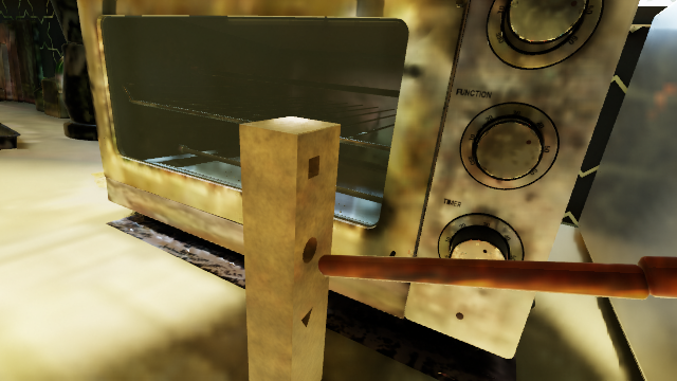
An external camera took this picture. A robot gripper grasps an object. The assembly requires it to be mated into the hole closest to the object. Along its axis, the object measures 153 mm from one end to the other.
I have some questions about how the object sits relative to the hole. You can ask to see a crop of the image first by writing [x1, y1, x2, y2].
[260, 200, 400, 340]
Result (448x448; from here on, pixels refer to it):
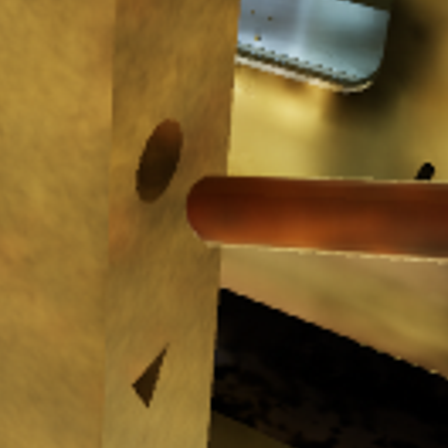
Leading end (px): (199, 207)
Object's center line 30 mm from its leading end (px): (407, 216)
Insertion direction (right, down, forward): [-0.89, -0.22, 0.41]
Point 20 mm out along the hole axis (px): (289, 206)
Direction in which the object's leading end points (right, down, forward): [-0.85, 0.09, 0.51]
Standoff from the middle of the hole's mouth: 8.3 mm
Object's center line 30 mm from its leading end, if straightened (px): (411, 285)
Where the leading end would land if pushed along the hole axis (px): (147, 188)
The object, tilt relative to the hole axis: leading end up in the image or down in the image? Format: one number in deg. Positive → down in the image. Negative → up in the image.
14
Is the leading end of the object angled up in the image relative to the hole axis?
No
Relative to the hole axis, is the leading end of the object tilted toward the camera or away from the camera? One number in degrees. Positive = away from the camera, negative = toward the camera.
12
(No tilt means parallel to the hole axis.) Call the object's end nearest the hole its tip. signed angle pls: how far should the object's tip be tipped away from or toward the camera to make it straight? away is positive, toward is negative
-12°
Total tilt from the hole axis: 19°
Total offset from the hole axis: 4.2 mm
